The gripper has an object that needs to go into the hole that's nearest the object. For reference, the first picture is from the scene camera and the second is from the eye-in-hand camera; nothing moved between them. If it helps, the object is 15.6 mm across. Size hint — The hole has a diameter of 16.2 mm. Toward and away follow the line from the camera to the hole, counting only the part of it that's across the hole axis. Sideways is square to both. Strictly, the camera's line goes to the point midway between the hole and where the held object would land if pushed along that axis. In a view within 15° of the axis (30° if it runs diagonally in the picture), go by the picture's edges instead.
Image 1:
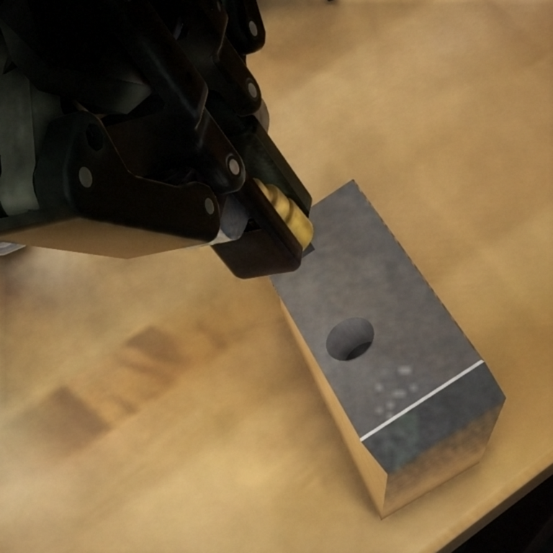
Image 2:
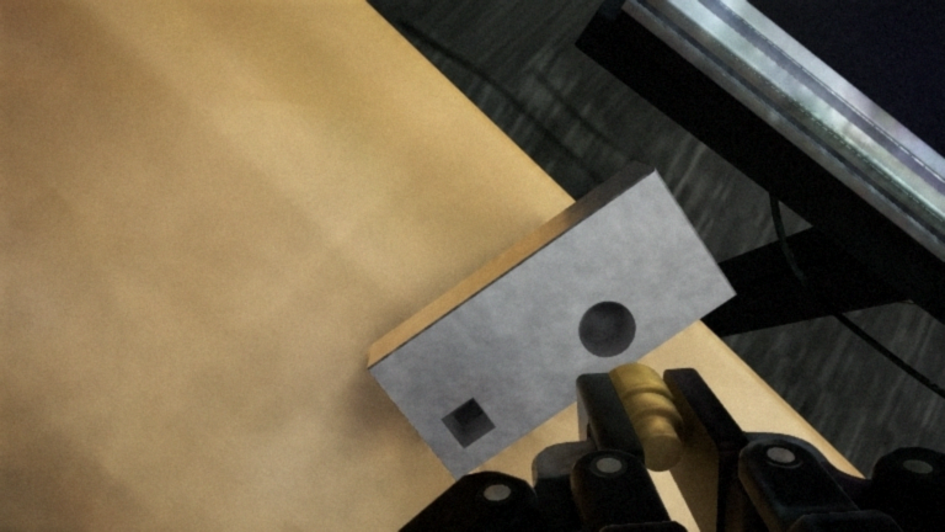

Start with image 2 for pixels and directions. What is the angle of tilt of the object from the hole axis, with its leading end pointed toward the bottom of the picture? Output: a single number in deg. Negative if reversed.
-4

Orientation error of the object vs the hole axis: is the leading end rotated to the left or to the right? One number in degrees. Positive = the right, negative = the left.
0
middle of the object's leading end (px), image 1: (290, 239)
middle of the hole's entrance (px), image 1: (349, 338)
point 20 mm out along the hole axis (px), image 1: (324, 303)
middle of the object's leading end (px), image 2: (630, 394)
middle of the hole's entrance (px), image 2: (607, 329)
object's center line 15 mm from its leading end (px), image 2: (648, 428)
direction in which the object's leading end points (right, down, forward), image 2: [-0.04, -0.29, 0.96]
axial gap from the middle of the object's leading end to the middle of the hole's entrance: 46 mm
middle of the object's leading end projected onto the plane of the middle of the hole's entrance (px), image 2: (590, 329)
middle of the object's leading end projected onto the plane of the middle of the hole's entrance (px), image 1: (352, 326)

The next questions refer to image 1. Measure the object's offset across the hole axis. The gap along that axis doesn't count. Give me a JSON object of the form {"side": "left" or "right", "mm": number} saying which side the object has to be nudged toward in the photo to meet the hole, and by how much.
{"side": "left", "mm": 3}

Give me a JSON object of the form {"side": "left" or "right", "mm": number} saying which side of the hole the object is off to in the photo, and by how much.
{"side": "right", "mm": 3}
